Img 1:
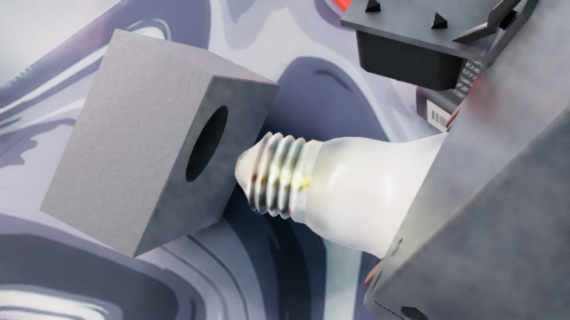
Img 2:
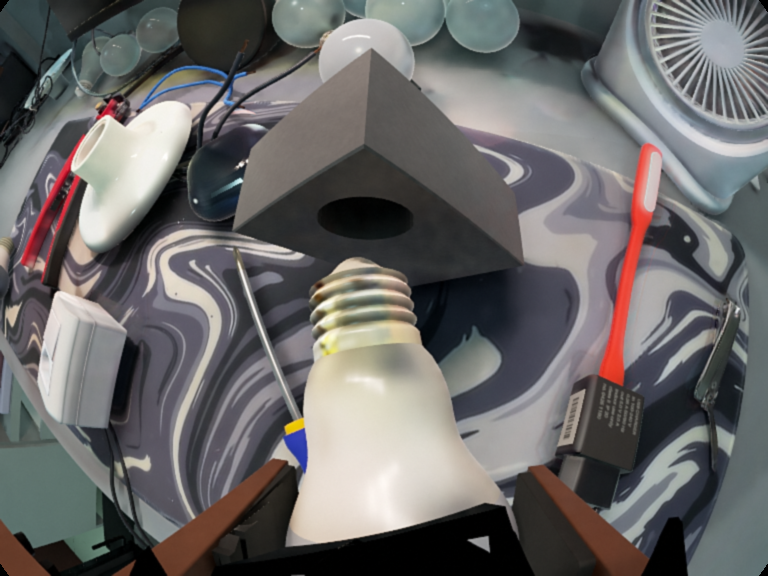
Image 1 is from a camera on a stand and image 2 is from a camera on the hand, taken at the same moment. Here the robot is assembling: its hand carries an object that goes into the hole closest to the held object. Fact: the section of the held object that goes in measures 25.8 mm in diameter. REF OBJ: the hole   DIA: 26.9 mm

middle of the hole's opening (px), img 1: [207, 144]
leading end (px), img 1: [238, 166]
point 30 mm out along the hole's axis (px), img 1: [291, 185]
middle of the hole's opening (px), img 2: [365, 221]
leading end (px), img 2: [354, 263]
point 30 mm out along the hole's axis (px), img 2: [361, 330]
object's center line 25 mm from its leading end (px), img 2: [368, 357]
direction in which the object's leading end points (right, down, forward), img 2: [-0.16, -0.91, 0.37]
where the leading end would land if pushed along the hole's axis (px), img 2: [357, 220]
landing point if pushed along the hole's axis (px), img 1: [203, 149]

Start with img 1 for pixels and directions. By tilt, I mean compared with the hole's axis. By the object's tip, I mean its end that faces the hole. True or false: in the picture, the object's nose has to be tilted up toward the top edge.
True

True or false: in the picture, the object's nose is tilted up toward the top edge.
False

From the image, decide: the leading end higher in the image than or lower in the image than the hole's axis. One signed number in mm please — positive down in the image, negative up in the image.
1.9

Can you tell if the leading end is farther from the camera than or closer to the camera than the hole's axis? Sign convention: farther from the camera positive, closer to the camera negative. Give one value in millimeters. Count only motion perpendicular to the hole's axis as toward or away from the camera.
-1.2
